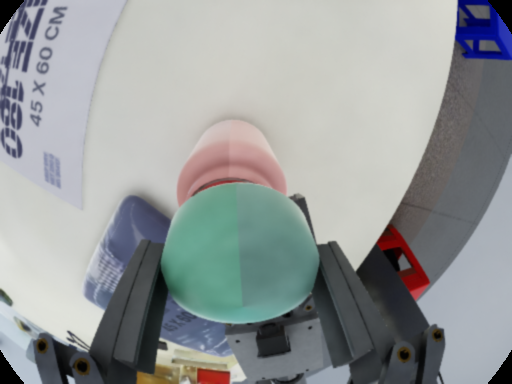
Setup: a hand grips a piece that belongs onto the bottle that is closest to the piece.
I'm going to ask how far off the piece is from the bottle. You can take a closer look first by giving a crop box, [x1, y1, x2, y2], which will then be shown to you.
[130, 174, 340, 384]
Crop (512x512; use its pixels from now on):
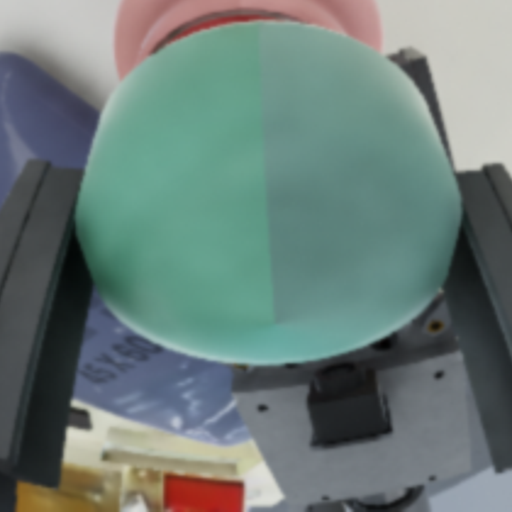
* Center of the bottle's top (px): (246, 106)
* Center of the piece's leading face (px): (265, 160)
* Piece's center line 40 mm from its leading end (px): (275, 319)
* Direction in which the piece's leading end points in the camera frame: [-0.10, -0.49, 0.87]
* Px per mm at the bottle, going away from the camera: 3.4
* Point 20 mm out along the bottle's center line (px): (246, 162)
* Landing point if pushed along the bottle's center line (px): (264, 119)
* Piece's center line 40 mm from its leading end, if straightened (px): (274, 319)
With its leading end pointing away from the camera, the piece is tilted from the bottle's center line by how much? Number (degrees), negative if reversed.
0
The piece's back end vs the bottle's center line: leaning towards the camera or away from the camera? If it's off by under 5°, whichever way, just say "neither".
neither
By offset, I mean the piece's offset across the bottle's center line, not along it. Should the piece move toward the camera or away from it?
toward
